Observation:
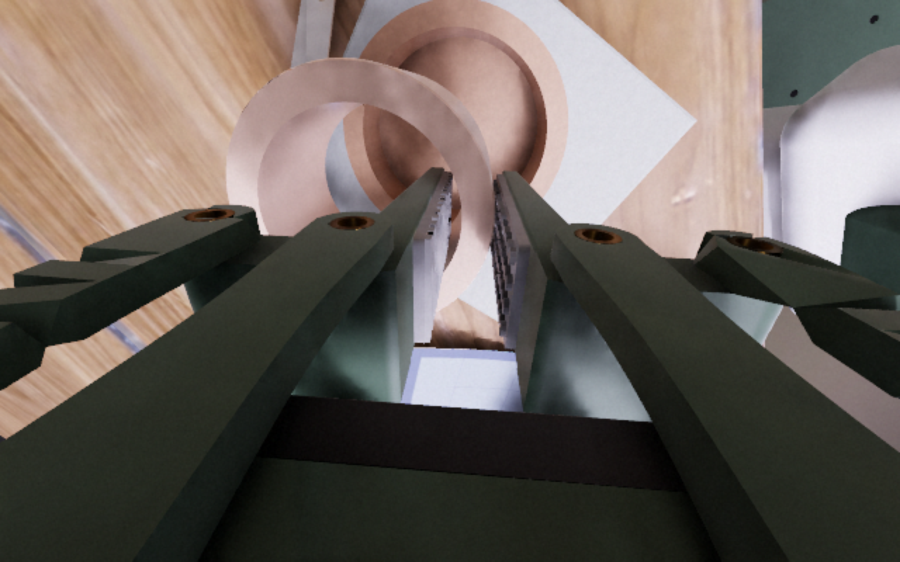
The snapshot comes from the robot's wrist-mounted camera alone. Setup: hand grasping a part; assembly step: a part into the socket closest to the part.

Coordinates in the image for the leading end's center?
(395, 179)
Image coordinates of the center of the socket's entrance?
(453, 138)
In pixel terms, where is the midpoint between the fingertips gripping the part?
(471, 205)
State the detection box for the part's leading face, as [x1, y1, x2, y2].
[302, 69, 490, 264]
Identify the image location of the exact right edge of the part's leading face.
(490, 181)
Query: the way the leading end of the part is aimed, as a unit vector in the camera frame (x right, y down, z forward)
[0.08, -0.48, 0.88]
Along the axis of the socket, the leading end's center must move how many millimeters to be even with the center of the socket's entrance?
Hard to tell when looking along the axis: about 15 to 32 mm. A look from the side would settle it.
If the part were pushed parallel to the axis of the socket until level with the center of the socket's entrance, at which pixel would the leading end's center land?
(404, 170)
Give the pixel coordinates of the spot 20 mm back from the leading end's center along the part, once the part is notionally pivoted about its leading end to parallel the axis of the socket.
(384, 191)
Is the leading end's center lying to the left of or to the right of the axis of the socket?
left
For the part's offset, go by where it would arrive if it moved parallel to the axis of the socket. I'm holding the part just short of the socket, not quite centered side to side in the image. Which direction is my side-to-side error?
Leftward.
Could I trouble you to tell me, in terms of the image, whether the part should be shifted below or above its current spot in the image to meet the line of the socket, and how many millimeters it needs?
Above, 13.8 mm
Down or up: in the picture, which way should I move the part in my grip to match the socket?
up
